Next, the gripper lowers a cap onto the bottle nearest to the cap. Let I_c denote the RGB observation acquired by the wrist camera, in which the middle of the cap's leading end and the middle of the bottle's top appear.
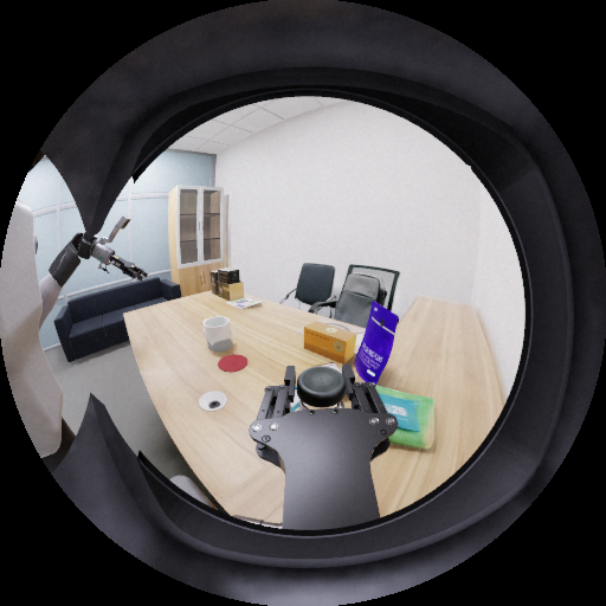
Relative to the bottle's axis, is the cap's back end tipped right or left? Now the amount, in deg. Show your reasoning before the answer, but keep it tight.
Lower end at (320,390)
10 mm back along its center line: (321,381)
If it were straight, that would be at (321,381)
The difference has a component of 0.0 px left
At about 1.22 px/mm, that's 0.0 / 1.22 = 0.0 mm
Its back end leans asin(0.0 / 10) = 0° that way
Answer: 0°
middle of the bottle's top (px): (320,398)
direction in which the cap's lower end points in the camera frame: [-0.01, 0.94, 0.34]
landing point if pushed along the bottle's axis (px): (320,397)
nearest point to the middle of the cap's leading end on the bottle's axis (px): (321,391)
